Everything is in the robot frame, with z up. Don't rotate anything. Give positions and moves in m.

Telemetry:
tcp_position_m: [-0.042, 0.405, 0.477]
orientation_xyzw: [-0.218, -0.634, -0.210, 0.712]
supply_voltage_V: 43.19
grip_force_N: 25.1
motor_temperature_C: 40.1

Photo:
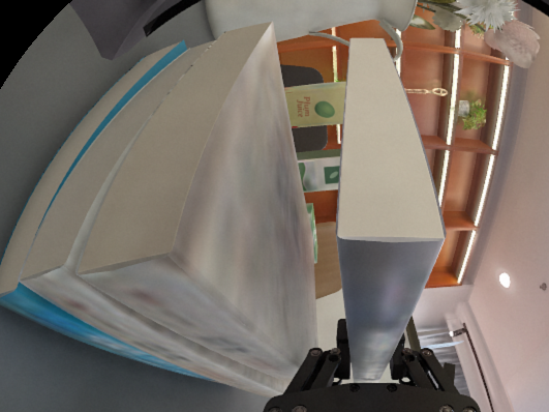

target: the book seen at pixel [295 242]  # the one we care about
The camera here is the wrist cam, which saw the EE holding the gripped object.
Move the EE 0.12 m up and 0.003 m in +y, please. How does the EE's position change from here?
[0.000, 0.003, 0.120]
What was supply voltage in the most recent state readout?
43.19 V
